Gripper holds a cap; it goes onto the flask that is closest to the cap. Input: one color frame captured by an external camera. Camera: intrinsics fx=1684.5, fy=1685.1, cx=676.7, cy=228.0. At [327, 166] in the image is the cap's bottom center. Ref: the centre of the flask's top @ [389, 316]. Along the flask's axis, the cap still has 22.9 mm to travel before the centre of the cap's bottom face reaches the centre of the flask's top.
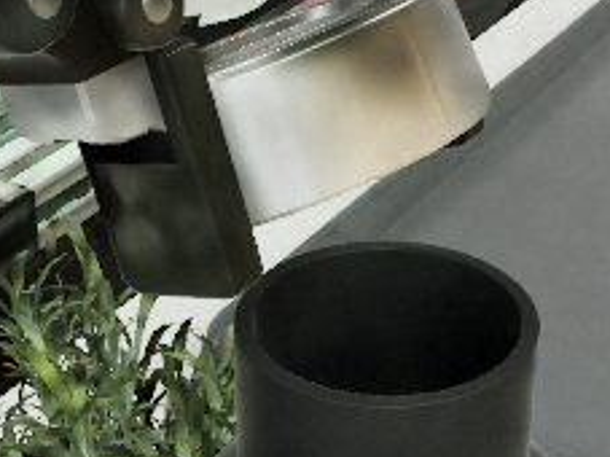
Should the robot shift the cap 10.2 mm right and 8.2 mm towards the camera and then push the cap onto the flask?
No. Swing the cap's top 24 deg right and 17 deg towards the camera, pivoting on its bottom. Then make that move, and guide it straight on.
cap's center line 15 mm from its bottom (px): [289, 79]
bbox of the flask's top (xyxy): [233, 239, 539, 404]
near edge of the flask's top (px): [390, 407]
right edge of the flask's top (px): [541, 317]
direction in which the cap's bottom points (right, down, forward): [0.34, 0.90, 0.27]
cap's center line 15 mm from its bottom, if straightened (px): [328, 81]
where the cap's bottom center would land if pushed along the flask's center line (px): [326, 288]
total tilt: 29 deg
